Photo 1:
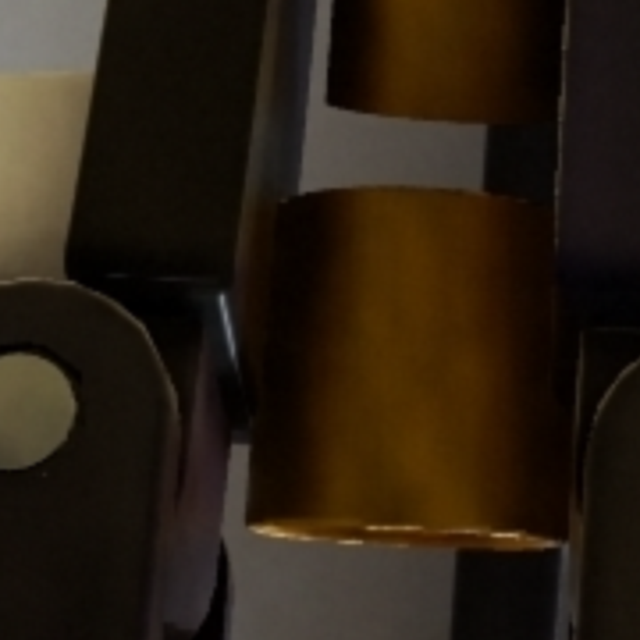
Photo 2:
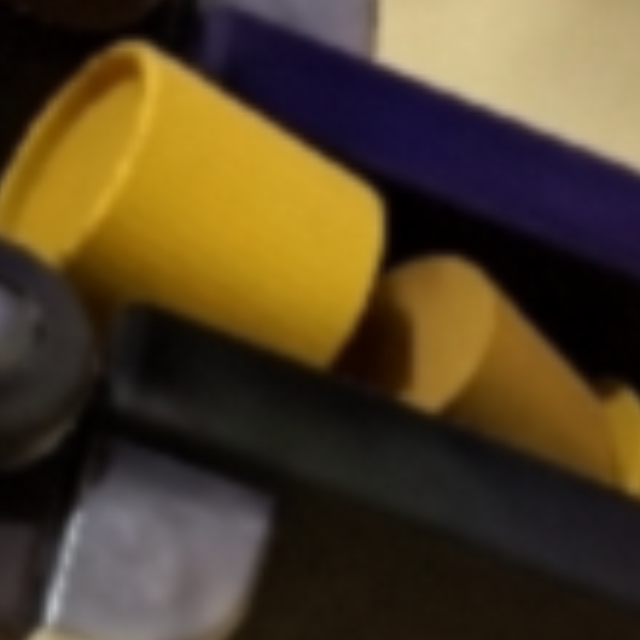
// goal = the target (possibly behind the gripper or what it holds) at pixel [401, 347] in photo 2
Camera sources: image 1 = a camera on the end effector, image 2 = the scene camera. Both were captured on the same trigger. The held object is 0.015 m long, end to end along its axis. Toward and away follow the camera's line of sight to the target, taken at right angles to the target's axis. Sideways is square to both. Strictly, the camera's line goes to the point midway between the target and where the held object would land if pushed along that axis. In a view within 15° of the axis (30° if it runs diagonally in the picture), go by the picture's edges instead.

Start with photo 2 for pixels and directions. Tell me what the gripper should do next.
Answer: Swing the held object's back end 13° right and 14° towards the camera, pivoting on its leading end. Shift the held object 2.7 mm right and 2.1 mm towards the camera. Then push it straight on.
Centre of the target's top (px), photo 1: x=440, y=110
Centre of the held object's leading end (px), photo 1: x=425, y=216
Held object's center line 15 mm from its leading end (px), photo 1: x=407, y=531
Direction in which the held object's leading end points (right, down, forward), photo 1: [0.04, -0.96, 0.29]
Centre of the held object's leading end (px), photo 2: x=296, y=314
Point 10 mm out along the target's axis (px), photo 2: x=297, y=239
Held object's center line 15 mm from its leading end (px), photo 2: x=66, y=172
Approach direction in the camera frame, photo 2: [0.55, 0.50, 0.67]
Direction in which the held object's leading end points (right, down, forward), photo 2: [0.78, 0.44, 0.44]
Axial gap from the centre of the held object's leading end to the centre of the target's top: 4.9 mm
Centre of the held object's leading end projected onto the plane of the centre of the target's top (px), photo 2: x=346, y=364
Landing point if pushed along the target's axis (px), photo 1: x=432, y=116

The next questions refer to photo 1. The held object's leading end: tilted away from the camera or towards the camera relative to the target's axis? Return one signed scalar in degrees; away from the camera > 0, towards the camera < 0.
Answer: 19

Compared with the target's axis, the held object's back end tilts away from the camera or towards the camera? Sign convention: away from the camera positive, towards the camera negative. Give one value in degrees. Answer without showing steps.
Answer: -19
